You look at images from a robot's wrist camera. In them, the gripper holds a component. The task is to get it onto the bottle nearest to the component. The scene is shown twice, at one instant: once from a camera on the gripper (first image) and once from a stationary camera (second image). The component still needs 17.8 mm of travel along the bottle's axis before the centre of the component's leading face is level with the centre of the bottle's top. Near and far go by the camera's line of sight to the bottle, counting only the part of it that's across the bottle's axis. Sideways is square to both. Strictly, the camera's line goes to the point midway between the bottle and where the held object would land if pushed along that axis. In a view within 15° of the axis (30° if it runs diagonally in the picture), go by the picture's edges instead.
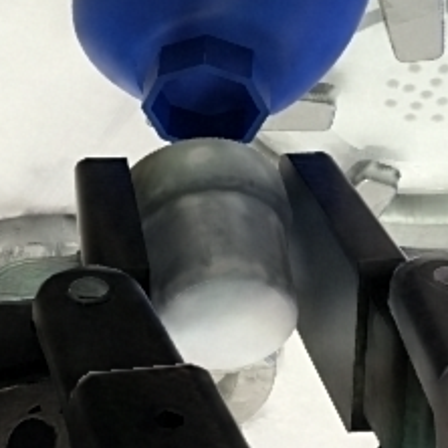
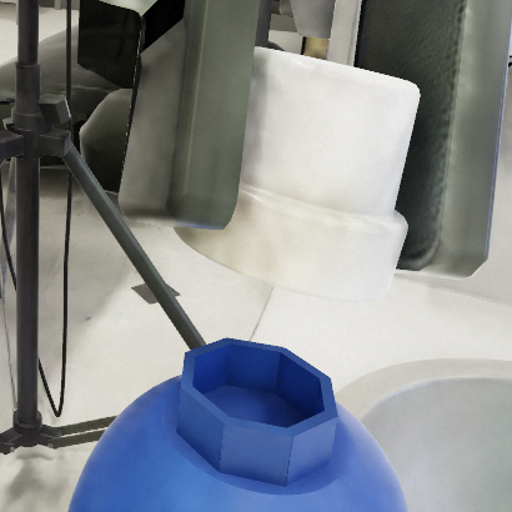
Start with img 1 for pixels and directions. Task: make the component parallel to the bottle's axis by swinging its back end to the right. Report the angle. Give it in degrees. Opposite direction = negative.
-12

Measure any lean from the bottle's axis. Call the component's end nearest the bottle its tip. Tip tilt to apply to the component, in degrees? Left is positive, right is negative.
-12°

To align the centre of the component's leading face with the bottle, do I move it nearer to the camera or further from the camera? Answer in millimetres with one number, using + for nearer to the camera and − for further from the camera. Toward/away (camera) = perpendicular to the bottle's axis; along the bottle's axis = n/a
0.1

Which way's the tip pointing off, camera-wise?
Away from the camera.

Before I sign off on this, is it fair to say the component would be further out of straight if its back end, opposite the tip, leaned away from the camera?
No
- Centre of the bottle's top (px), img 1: (204, 111)
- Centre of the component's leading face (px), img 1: (197, 199)
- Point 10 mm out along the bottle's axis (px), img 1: (200, 159)
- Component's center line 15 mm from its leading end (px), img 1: (215, 276)
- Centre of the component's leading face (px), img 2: (274, 256)
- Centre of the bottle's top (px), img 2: (256, 381)
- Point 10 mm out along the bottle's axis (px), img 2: (265, 313)
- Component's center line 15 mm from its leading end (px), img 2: (309, 136)
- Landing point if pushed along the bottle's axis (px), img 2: (257, 382)
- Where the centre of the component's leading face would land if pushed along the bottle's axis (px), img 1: (205, 111)

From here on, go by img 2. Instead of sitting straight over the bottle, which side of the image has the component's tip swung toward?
Left

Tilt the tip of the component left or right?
Right
